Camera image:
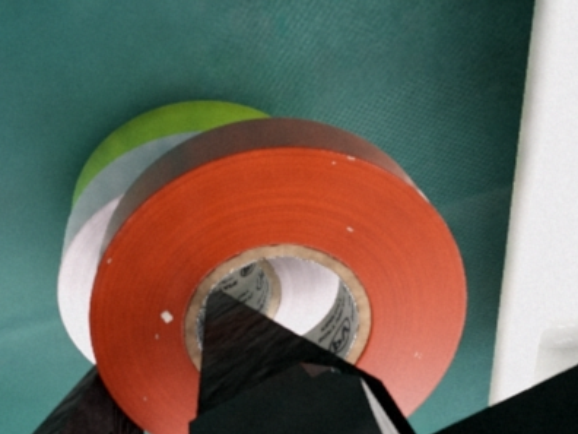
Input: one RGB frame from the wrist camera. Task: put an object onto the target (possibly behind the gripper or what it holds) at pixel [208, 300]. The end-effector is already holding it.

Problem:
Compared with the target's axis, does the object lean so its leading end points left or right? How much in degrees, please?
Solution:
0 deg

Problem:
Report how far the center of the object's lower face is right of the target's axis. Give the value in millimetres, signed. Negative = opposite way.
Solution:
14

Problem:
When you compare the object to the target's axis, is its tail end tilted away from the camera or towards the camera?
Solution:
Towards

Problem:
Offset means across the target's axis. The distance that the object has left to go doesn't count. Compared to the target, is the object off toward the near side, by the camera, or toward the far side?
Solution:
Toward the near side, 16 mm.
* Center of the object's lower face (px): (267, 283)
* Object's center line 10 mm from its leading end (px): (272, 306)
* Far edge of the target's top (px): (227, 398)
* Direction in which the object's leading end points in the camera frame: [-0.03, -0.48, 0.87]
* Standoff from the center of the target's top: 16 mm
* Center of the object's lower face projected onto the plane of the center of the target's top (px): (258, 241)
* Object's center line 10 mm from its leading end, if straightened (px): (273, 313)
